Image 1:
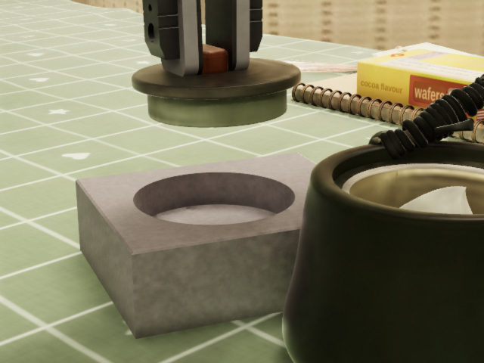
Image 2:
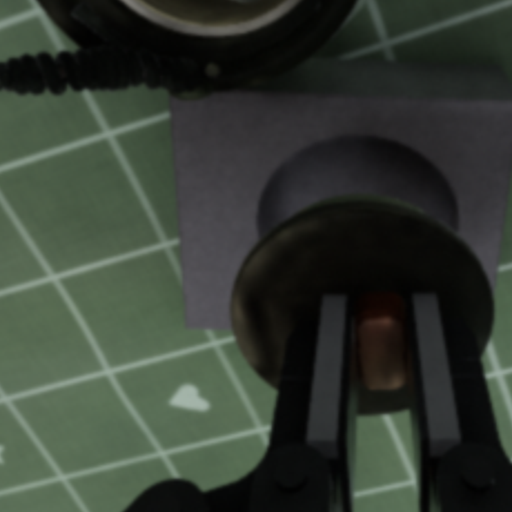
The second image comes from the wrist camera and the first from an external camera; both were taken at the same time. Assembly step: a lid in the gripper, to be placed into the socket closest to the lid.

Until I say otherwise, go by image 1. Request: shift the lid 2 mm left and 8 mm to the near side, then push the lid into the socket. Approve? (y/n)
No. That move goes the wrong way. Shift the lid 2 mm left and 8 mm to the far side. Then slide it straight in.
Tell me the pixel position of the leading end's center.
(217, 111)
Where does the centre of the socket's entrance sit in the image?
(214, 196)
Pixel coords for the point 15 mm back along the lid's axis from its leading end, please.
(216, 69)
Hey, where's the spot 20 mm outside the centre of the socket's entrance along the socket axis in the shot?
(213, 144)
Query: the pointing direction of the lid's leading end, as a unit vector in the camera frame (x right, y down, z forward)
[0.03, 0.96, 0.29]
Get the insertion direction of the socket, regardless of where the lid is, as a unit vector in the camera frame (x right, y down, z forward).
[0.01, 0.95, 0.31]
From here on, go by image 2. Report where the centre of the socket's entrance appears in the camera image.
(357, 226)
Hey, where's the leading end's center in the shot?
(361, 279)
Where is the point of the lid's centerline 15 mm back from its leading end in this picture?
(361, 324)
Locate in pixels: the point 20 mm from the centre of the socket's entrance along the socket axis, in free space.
(356, 268)
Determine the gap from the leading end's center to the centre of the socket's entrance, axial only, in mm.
34
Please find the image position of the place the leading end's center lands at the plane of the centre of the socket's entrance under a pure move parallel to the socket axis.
(361, 203)
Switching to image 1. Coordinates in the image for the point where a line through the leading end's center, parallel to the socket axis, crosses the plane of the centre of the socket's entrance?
(219, 203)
